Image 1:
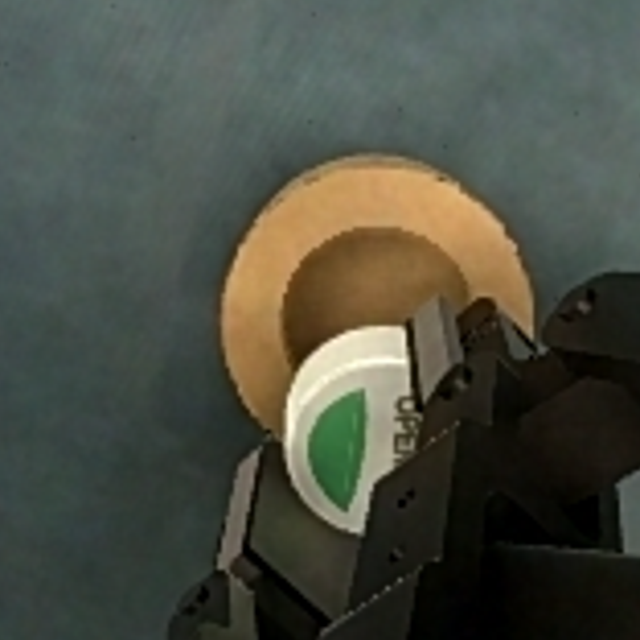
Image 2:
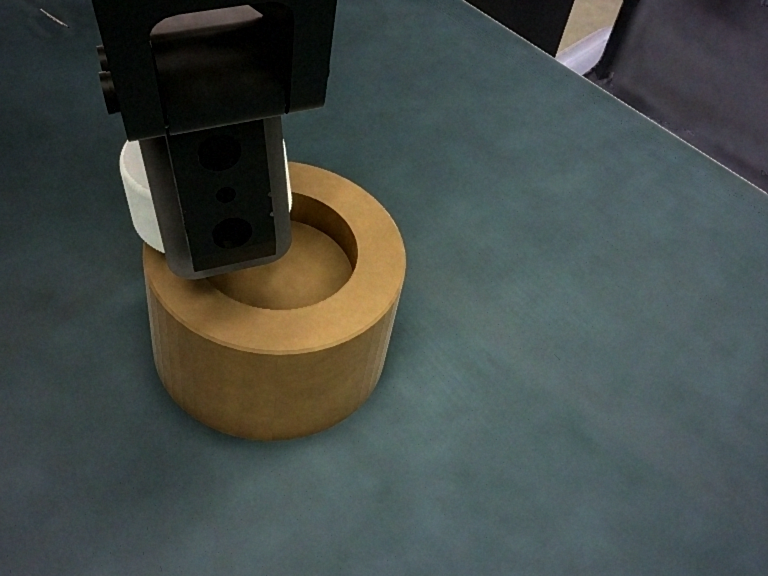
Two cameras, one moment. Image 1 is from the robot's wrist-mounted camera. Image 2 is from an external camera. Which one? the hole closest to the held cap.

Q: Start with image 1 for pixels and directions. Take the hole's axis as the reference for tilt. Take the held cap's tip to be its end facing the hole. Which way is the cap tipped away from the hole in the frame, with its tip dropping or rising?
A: rising
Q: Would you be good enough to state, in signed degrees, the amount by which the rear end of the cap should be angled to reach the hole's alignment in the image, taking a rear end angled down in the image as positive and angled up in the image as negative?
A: -9°
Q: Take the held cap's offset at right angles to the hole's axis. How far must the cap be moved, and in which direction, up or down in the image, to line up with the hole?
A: 14.4 mm up
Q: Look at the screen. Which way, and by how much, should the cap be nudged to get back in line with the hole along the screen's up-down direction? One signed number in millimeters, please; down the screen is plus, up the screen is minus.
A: -14.4 mm
